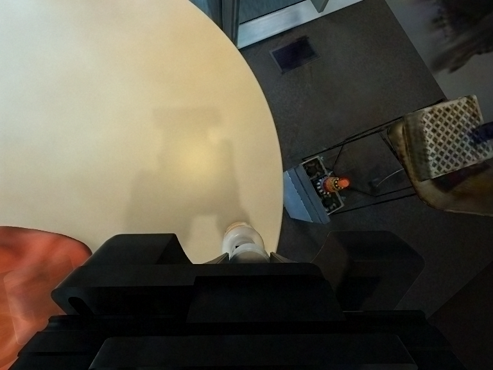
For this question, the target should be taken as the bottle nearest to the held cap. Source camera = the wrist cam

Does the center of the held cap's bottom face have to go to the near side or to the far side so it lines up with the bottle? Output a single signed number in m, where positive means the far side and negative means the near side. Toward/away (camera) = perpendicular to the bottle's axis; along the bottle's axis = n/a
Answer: 0.0017
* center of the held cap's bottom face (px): [249, 262]
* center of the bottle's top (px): [245, 254]
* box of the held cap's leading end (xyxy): [230, 243, 269, 282]
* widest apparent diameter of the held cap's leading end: 40 px
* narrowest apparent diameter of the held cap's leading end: 39 px
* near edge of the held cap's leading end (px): [243, 244]
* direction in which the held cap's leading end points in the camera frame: [0.02, -0.02, 1.00]
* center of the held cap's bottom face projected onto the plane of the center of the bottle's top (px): [246, 252]
